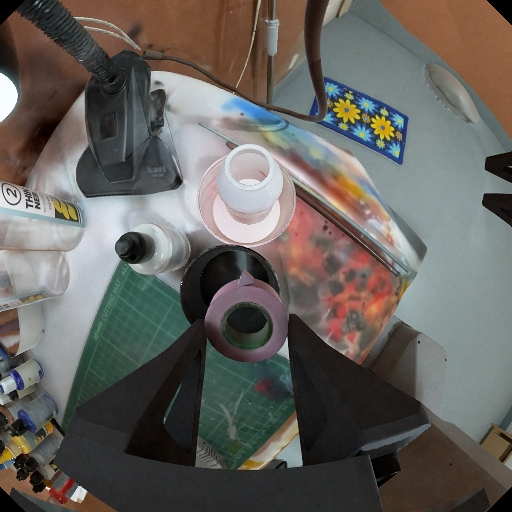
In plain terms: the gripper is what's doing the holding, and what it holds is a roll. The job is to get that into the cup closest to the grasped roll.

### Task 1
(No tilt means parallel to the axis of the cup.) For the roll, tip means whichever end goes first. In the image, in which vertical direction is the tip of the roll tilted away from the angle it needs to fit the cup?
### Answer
Up

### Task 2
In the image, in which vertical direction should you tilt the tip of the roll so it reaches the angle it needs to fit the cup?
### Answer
Down

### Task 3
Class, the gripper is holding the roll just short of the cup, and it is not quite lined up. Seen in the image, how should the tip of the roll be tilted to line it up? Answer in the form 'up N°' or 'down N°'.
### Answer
down 4.3°

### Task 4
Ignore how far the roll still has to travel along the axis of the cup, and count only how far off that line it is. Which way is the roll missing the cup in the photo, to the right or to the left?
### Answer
It's missing it to the right.

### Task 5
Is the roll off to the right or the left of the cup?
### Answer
It's off to the right.

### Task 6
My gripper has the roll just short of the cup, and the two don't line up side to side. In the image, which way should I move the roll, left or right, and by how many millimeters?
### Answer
Left, 10.7 mm

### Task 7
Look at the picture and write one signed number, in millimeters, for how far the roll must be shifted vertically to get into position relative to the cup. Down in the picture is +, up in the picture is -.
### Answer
-7.5 mm

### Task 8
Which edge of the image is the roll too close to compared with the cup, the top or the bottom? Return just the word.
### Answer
bottom

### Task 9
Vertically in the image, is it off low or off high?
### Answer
Low
